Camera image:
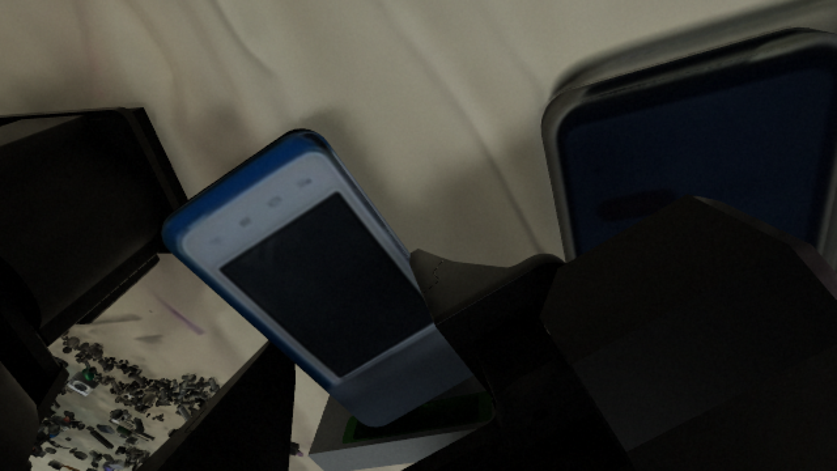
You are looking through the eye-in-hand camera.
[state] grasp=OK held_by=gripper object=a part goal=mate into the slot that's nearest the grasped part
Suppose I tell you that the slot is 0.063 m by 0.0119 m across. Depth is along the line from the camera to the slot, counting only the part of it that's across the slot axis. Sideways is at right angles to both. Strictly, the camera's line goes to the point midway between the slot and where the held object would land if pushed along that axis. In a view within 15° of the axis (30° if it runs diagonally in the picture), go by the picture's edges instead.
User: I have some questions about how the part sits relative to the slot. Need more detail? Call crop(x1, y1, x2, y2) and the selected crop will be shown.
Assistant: crop(240, 31, 680, 471)
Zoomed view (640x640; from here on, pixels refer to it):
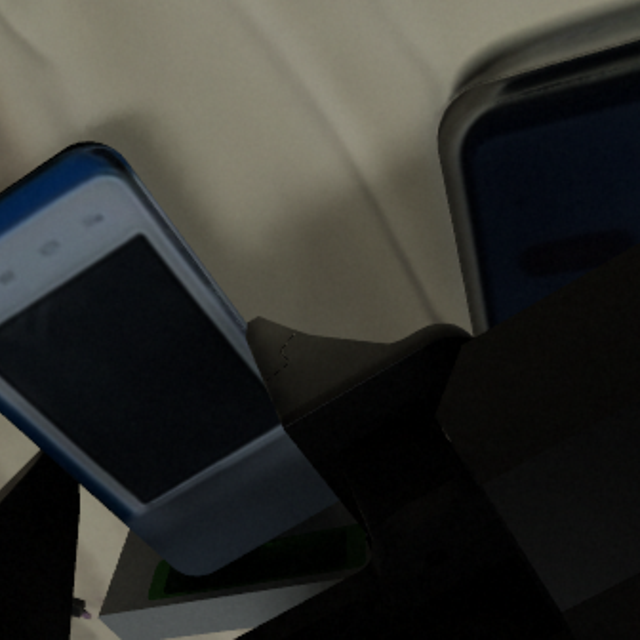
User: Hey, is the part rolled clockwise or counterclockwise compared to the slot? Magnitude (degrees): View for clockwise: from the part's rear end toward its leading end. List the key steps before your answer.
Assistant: Across its leading end, its midline runs from (202, 566) to (345, 484)
Matched to the slot, that would run from (204, 543) to (350, 506)
So it's rolled about 18° counterclockwise
So: Counterclockwise, 18°
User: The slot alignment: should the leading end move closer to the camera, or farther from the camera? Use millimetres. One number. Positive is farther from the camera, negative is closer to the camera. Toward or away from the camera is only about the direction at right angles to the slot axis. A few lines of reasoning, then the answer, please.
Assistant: Leading end at (273, 526), slot at (251, 563)
Gap along the axis ≈ 4.7 mm
Pushed straight in, it lands at (279, 534)
Its miss has a component of 2.1 px farther from the camera
Scale that way ≈ 2.43 px/mm
Offset = 2.1 / 2.43 = 0.9 mm
So: -0.9
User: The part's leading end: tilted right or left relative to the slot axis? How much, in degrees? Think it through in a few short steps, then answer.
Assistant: Leading end at (273, 526)
50 mm back along its center line: (181, 425)
If it were straight, that would be at (193, 416)
The difference has a component of 15.0 px left
At about 3.74 px/mm, that's 15.0 / 3.74 = 4.0 mm
Its rear end leans asin(4.0 / 50) = 5° that way, so its leading end points right
So: Right, 5°
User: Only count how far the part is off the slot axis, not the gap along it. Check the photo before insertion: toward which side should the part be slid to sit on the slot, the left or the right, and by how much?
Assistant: The left, 12.1 mm
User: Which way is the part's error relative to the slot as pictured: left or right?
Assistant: Right
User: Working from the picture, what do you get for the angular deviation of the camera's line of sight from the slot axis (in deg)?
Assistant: 44°
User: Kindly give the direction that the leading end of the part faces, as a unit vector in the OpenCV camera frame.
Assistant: [0.51, 0.73, 0.45]
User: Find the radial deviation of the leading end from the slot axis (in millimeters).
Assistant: 12.2 mm
